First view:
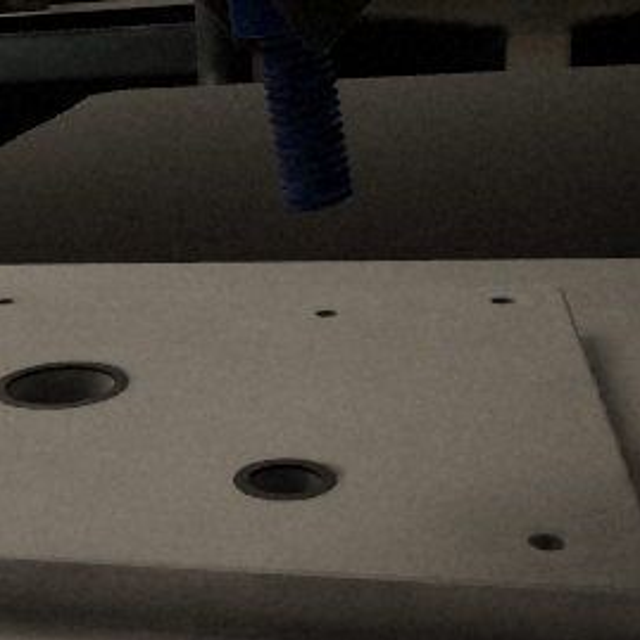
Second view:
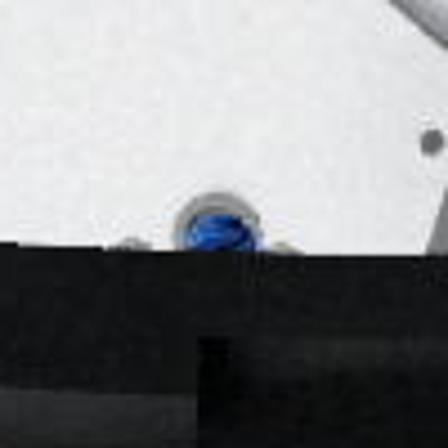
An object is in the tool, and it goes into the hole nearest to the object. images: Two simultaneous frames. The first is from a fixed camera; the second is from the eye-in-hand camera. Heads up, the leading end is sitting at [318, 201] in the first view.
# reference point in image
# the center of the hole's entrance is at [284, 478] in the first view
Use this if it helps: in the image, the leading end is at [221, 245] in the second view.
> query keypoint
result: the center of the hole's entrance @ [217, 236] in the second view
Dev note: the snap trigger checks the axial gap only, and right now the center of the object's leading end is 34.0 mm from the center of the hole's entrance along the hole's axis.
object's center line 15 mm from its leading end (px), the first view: [298, 72]
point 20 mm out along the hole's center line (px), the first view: [280, 323]
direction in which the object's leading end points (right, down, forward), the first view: [0.21, 0.93, 0.31]
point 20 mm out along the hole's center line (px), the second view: [214, 264]
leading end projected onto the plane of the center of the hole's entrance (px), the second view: [226, 201]
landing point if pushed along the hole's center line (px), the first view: [323, 472]

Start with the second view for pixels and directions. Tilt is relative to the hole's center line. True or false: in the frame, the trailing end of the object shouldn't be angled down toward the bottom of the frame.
True

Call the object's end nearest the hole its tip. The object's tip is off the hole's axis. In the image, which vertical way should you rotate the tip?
Down

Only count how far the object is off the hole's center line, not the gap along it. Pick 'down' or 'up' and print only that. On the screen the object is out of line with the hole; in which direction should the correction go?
down
